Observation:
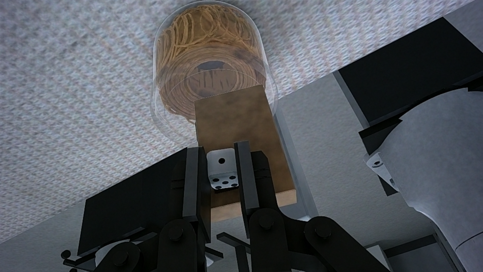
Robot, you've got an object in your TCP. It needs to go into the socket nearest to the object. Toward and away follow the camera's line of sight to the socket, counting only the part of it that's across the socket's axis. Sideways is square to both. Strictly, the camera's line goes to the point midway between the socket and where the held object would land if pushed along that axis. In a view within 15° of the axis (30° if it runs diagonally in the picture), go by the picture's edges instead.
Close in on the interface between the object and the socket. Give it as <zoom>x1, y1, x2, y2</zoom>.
<zoom>180, 130, 280, 230</zoom>
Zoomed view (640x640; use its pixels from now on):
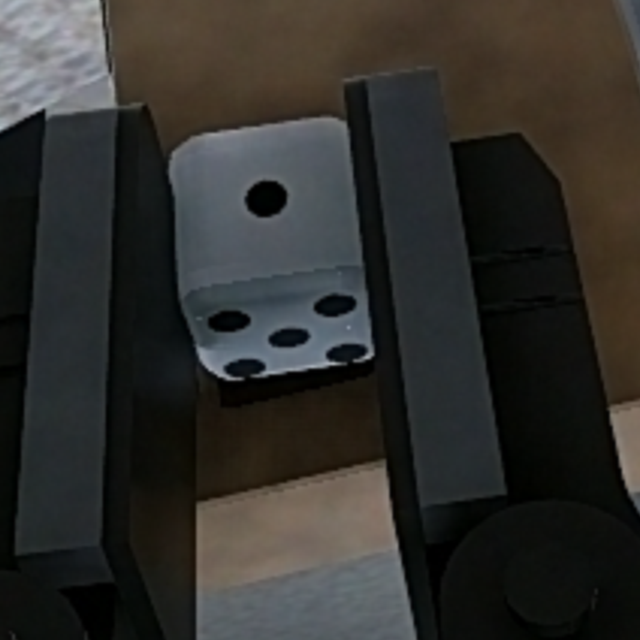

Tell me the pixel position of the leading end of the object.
(293, 295)

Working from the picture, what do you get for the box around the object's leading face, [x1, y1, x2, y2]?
[197, 203, 393, 391]

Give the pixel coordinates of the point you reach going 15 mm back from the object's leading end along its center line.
(266, 200)

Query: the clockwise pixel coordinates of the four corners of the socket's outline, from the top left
(182, 251), (363, 209), (393, 370), (202, 415)

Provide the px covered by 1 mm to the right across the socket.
12.1

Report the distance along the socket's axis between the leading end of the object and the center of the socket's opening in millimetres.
6.8 mm

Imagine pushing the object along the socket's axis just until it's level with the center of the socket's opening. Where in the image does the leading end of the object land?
(310, 336)

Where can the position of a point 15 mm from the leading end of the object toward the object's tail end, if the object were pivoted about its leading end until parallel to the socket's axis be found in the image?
(251, 192)

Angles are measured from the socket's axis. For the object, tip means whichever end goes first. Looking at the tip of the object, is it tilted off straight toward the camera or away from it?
Away

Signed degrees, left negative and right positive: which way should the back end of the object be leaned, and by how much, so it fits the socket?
-3.2°

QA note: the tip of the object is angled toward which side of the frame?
Left

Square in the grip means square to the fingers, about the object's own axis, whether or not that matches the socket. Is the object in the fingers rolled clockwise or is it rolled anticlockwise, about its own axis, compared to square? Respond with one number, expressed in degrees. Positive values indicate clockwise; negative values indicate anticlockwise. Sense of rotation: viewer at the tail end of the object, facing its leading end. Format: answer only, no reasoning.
-0.9

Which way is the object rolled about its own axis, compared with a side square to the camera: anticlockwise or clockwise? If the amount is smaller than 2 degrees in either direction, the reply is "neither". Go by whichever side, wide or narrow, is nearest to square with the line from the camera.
Clockwise

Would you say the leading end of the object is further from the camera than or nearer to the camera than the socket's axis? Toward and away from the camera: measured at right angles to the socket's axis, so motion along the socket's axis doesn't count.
Nearer

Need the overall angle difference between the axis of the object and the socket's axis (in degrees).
5.5 degrees
